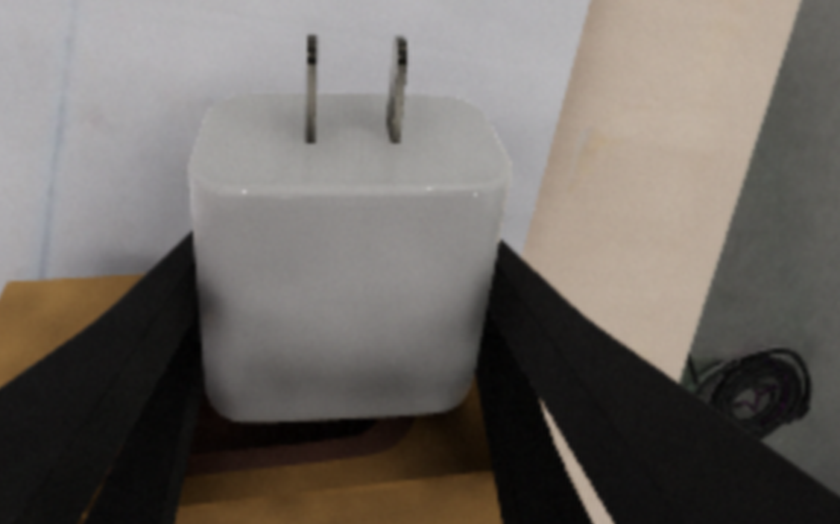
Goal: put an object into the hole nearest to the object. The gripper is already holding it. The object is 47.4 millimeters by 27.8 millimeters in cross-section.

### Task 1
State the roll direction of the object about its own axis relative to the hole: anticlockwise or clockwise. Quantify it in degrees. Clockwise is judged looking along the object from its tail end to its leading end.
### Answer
Clockwise, 3°
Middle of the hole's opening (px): x=254, y=361

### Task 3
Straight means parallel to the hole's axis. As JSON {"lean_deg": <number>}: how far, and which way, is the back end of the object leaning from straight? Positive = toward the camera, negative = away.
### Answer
{"lean_deg": -6}

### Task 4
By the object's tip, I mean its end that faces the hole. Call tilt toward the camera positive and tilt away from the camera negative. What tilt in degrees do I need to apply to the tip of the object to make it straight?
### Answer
-6°
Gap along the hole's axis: 4.2 mm
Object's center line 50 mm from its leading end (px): x=352, y=125
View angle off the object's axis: 38°
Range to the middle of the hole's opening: 12.8 cm
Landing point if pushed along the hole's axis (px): x=339, y=365
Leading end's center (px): x=340, y=351
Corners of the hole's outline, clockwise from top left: x=137, y=300, x=372, y=285, x=395, y=433, x=95, y=464

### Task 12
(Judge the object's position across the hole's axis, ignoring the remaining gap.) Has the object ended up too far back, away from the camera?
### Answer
No

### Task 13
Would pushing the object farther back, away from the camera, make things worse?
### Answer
No

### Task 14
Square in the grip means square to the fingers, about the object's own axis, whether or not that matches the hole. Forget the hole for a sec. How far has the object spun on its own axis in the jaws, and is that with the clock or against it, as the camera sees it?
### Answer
3 degrees against the clock

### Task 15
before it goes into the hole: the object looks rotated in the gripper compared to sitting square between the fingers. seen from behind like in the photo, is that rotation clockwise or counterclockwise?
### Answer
counterclockwise
